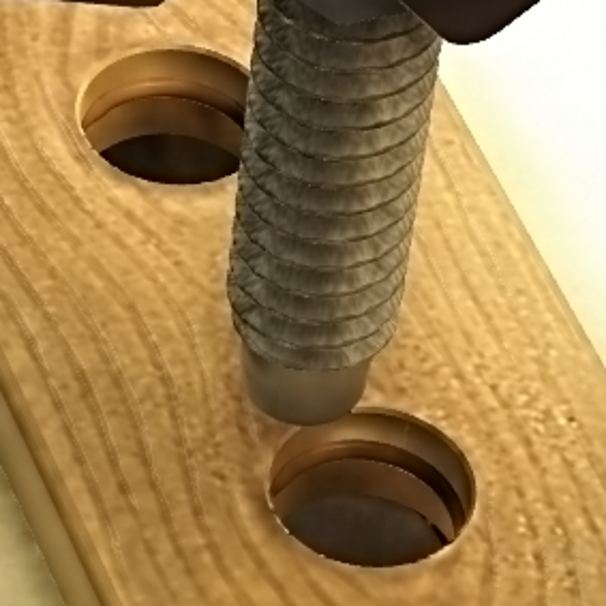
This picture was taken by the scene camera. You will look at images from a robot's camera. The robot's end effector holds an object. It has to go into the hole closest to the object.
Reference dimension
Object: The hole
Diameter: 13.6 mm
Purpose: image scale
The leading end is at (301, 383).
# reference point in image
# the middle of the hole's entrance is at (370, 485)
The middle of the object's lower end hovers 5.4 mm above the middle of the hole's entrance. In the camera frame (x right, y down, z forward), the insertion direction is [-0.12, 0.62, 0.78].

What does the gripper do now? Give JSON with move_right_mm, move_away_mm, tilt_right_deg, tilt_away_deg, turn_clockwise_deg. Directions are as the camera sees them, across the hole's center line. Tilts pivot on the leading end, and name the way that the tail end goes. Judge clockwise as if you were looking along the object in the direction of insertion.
{"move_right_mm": 5.3, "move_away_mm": -3.5, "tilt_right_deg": -1, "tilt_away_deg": 0, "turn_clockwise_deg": 0}
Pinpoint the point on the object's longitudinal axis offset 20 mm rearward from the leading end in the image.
(331, 170)
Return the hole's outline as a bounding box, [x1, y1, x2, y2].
[268, 409, 471, 564]
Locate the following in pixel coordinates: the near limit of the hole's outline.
(361, 564)
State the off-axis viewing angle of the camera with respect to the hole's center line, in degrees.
41 degrees
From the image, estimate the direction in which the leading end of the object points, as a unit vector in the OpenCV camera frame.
[-0.13, 0.61, 0.78]
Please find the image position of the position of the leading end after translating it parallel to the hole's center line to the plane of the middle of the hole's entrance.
(296, 437)
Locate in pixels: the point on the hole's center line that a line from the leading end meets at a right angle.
(377, 432)
